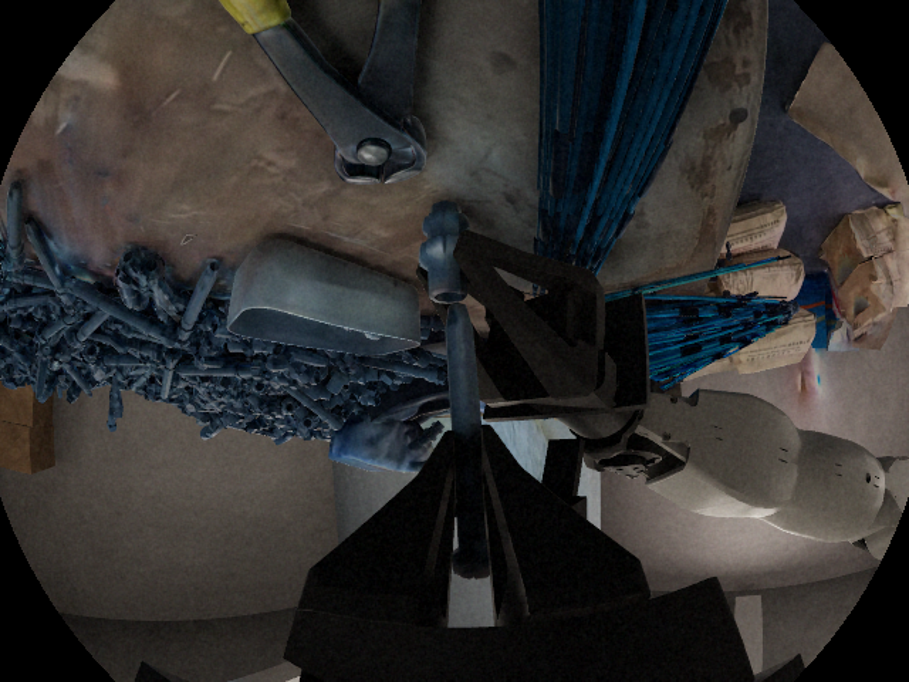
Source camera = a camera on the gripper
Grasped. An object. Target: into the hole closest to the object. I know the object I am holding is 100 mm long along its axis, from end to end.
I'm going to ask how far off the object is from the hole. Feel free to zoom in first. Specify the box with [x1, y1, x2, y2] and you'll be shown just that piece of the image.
[390, 260, 540, 410]
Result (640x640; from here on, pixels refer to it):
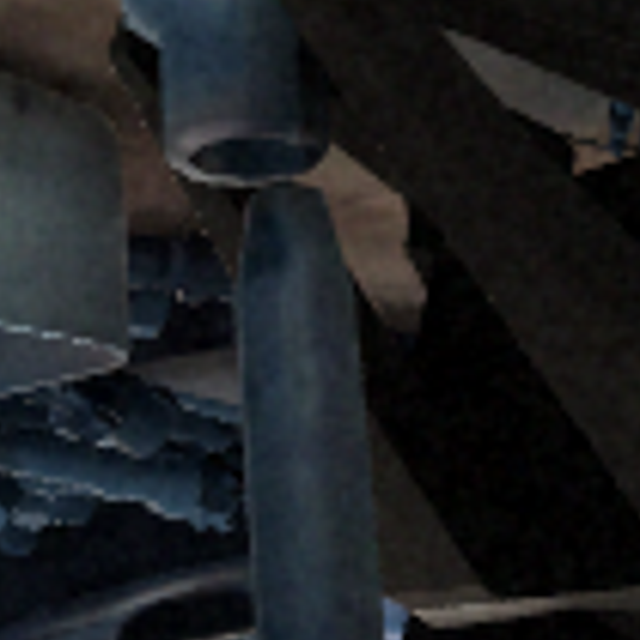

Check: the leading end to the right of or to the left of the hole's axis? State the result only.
right

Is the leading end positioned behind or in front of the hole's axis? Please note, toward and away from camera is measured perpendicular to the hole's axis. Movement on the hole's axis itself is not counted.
in front

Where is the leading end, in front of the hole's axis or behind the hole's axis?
in front
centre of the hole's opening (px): (247, 157)
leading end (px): (285, 197)
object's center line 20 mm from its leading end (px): (303, 417)
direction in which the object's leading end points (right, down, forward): [-0.07, -0.97, 0.25]
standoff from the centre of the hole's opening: 0.005 m
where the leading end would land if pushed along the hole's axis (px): (283, 145)
